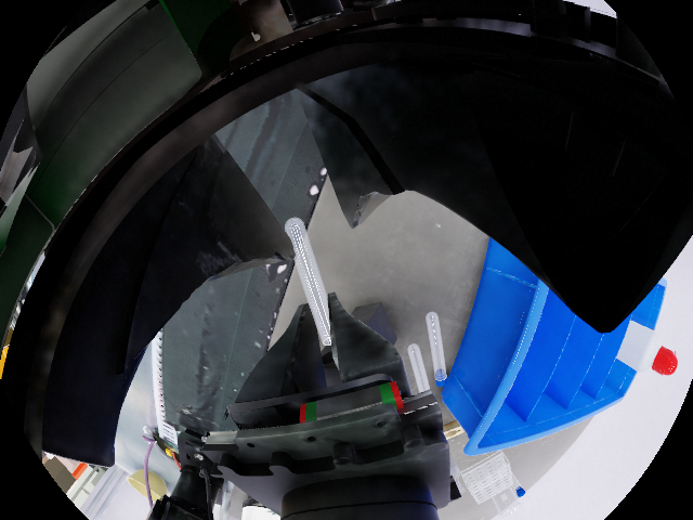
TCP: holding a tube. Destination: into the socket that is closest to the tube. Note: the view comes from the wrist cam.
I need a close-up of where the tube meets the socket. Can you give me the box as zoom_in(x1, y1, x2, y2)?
zoom_in(280, 260, 410, 390)
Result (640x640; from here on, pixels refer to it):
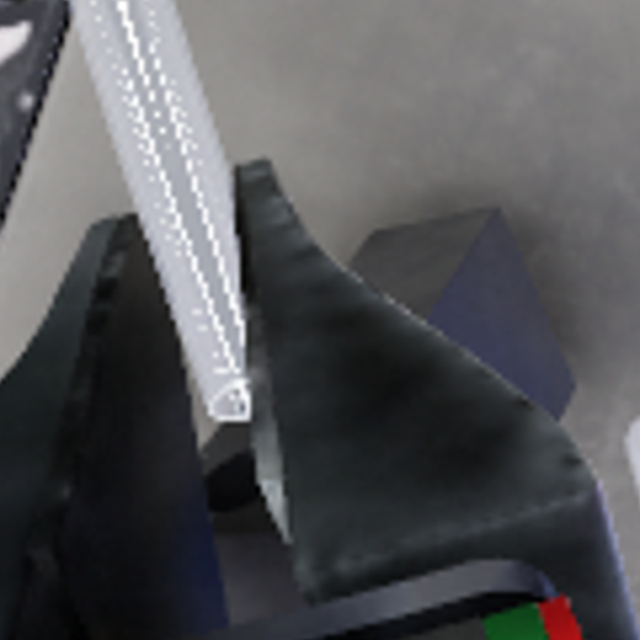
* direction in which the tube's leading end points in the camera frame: [0.29, 0.95, 0.09]
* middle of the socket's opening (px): (243, 478)
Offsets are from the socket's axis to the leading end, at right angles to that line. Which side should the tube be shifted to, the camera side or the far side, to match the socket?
The far side, 3.0 mm.
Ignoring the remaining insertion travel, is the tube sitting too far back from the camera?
No.
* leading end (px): (255, 396)
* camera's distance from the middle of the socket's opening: 16.3 cm
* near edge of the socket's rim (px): (256, 501)
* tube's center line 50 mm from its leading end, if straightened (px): (69, 33)
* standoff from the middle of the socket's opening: 11.0 mm
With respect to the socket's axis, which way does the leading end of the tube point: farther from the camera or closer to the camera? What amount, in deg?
closer, 3 degrees
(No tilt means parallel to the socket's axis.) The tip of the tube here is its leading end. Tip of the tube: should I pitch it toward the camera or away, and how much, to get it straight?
Away, 3°
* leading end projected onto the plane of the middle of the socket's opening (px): (292, 465)
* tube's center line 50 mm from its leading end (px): (123, 9)
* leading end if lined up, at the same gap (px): (206, 410)
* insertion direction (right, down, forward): [0.41, 0.90, 0.18]
